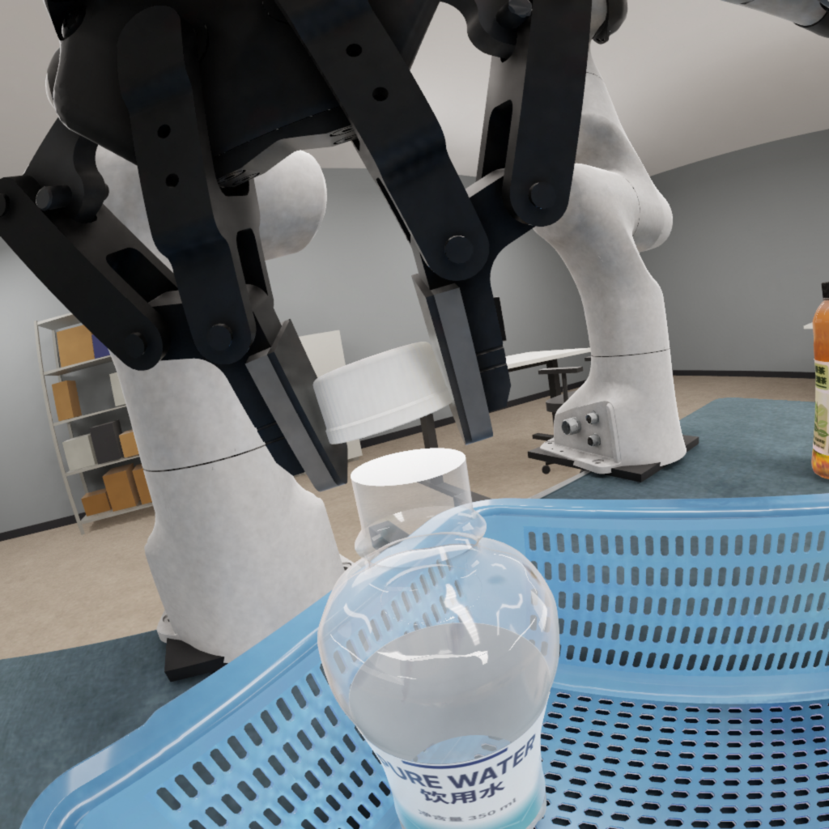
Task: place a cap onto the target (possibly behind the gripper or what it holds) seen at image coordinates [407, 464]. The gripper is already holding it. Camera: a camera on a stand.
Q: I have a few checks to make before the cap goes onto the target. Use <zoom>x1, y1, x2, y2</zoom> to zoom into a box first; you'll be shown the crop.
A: <zoom>270, 290, 510, 530</zoom>
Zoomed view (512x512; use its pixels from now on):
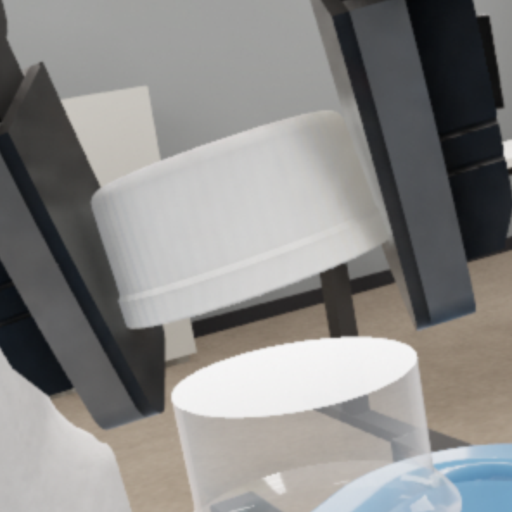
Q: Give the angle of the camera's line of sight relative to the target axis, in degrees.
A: 74°
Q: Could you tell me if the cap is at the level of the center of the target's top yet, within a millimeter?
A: No
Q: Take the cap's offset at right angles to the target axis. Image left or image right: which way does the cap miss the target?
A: Image left
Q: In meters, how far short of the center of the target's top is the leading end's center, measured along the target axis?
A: 0.0082 m
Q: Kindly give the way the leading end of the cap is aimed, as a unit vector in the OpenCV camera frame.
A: [0.32, 0.94, 0.10]
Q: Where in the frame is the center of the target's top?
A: (293, 373)
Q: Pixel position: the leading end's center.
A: (258, 280)
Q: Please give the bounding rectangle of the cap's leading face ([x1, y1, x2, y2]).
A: [127, 234, 391, 329]
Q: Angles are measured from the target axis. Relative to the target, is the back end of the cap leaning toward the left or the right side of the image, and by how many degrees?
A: Toward the left side, 9 degrees
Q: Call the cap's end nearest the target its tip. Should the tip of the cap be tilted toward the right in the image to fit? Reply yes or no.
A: no
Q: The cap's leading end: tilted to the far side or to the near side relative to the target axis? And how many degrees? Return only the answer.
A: Near side, 4°
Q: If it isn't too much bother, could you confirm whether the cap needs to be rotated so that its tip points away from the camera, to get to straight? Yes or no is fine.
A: Yes
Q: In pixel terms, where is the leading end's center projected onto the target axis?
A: (279, 294)
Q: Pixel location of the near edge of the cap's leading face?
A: (257, 296)
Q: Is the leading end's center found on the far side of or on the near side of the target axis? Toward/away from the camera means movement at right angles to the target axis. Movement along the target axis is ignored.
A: Far side
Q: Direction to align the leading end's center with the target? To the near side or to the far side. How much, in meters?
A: Near side, 0.0104 m
